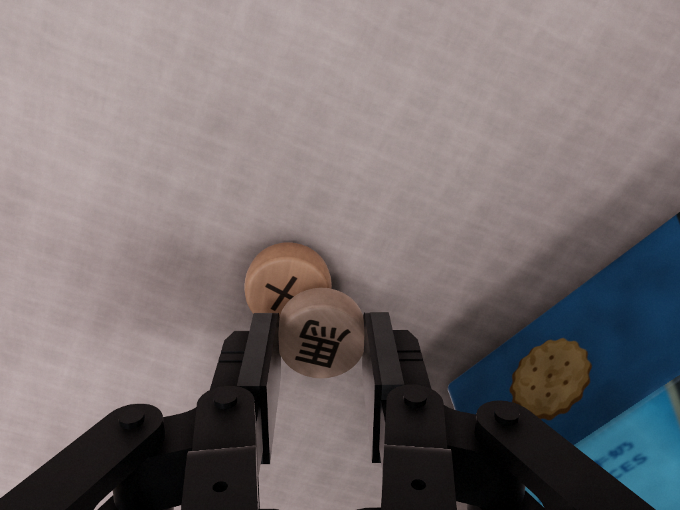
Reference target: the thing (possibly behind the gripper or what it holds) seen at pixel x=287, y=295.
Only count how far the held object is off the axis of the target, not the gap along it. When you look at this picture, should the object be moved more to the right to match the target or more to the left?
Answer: left
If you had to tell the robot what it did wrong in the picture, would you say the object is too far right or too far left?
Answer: I'd say it's too far right.
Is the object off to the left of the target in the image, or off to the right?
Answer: It's off to the right.
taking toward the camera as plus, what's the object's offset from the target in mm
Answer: -7.0 mm
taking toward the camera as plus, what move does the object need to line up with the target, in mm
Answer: +7.0 mm
